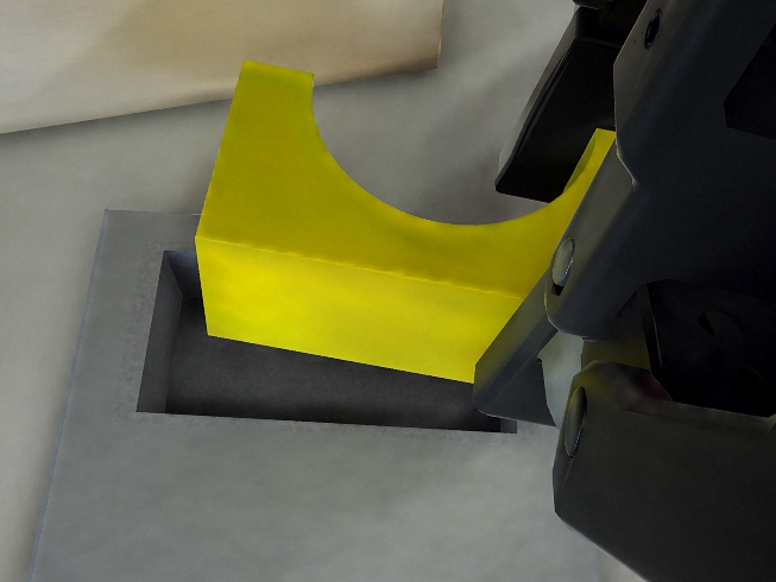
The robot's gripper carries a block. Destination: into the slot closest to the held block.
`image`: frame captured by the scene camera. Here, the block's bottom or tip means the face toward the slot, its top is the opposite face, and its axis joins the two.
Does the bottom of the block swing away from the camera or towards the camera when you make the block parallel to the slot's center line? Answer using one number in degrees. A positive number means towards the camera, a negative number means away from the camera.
-1
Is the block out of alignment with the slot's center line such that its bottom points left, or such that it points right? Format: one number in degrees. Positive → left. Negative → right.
5
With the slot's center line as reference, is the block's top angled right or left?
right
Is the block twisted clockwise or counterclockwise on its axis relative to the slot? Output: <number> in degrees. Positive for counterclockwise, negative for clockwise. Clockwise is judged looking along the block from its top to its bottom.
-6
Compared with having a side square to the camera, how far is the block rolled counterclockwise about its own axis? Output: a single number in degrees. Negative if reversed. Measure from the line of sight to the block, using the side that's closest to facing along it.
9
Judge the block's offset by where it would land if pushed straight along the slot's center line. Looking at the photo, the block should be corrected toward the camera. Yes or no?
Yes
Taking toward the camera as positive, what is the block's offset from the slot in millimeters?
-5 mm
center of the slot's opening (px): (333, 337)
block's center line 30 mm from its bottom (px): (442, 195)
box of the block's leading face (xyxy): [207, 184, 594, 405]
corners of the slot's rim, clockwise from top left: (163, 249), (515, 269), (517, 433), (135, 412)
